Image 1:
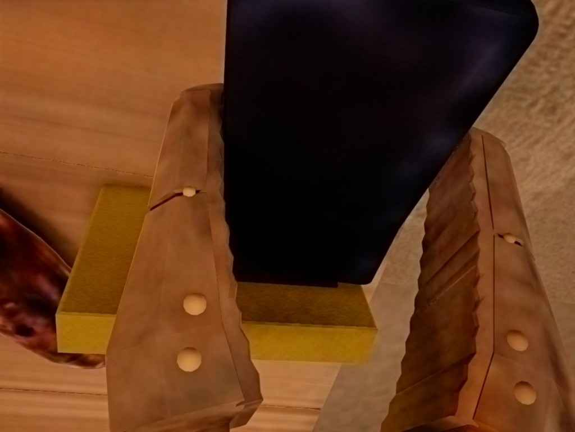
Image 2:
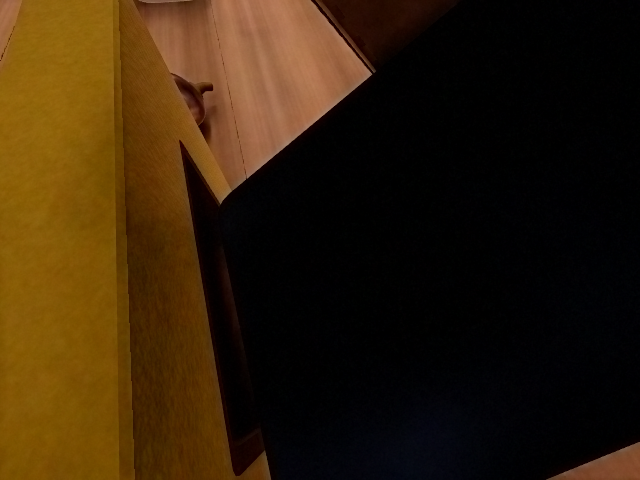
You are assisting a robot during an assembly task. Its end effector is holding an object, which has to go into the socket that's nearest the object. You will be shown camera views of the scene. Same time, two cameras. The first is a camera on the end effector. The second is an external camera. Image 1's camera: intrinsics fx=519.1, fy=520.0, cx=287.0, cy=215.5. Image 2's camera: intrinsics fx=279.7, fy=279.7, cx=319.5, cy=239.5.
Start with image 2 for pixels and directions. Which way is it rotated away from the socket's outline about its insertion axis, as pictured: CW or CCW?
CW

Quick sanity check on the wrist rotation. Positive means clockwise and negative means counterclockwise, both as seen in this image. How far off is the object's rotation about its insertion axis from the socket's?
6.7°

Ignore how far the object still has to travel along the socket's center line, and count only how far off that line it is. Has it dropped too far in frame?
Yes

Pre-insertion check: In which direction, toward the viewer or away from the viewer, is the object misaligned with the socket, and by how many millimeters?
Toward the viewer, 11.7 mm

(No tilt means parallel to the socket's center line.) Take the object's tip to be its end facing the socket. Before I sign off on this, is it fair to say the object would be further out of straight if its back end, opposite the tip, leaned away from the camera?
No

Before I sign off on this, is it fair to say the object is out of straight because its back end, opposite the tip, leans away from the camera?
No

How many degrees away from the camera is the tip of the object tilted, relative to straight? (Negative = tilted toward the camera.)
24.2°

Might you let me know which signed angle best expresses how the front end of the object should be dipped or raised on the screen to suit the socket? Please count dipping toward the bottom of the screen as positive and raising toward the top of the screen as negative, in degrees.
-11.7°
